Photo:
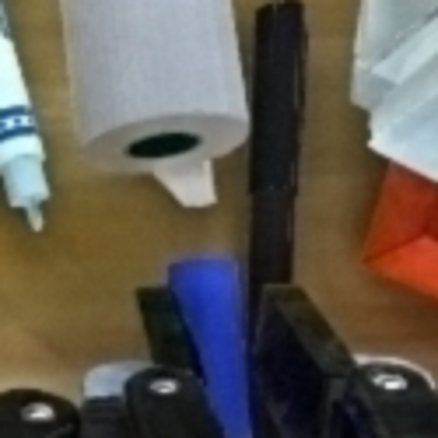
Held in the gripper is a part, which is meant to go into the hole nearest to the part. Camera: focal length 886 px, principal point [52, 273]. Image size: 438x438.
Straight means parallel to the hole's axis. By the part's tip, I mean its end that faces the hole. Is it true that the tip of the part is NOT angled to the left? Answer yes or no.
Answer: yes
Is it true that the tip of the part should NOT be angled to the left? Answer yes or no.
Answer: no
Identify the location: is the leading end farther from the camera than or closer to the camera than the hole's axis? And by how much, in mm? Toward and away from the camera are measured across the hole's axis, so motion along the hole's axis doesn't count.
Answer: Unclear from this view: probably between 14.0 mm closer and 3.0 mm closer. I'd look again from closer, or from another side.
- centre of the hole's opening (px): [163, 146]
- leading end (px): [201, 264]
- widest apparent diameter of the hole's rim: 71 px
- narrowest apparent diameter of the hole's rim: 22 px
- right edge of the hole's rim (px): [198, 140]
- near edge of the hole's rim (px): [161, 134]
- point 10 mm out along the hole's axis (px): [169, 191]
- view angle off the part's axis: 78.7°
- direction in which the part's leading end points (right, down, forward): [-0.04, -0.98, 0.20]
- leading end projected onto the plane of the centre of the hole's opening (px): [183, 132]
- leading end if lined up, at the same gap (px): [179, 273]
